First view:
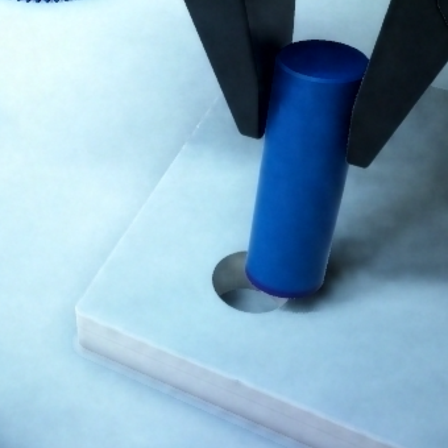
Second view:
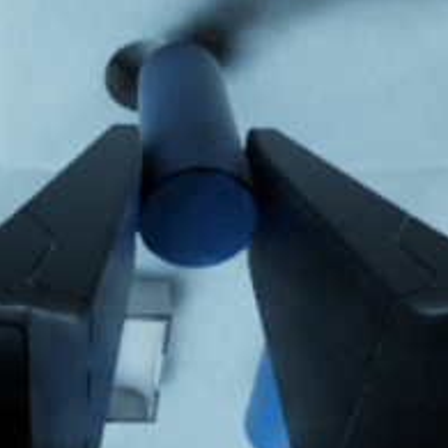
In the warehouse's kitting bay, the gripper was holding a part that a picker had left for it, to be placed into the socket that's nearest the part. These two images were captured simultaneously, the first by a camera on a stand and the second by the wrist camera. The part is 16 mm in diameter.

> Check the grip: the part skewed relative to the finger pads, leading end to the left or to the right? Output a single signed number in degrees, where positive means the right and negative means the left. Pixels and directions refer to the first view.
1
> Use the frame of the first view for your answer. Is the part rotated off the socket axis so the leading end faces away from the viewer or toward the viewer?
Toward
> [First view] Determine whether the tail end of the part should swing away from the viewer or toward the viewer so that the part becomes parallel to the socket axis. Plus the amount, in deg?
Toward, 11°
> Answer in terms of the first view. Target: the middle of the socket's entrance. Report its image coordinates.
(252, 280)
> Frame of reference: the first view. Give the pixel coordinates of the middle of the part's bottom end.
(283, 274)
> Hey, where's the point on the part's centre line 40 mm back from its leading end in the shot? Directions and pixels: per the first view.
(315, 105)
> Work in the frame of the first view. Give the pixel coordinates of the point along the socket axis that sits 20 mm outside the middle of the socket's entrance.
(263, 217)
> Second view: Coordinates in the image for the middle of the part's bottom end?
(180, 80)
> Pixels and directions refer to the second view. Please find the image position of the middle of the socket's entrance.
(148, 77)
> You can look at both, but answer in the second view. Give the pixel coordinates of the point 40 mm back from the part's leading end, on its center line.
(194, 186)
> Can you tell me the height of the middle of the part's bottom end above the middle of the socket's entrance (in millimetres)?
3.5 mm
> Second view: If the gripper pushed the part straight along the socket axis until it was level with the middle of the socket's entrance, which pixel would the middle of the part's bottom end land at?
(178, 70)
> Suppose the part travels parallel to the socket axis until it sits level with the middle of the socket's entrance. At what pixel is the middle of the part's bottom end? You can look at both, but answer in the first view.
(281, 284)
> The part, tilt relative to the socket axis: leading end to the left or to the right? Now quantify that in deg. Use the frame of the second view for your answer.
Right, 1°
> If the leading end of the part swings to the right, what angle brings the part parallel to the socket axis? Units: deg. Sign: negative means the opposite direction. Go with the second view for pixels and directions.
-1
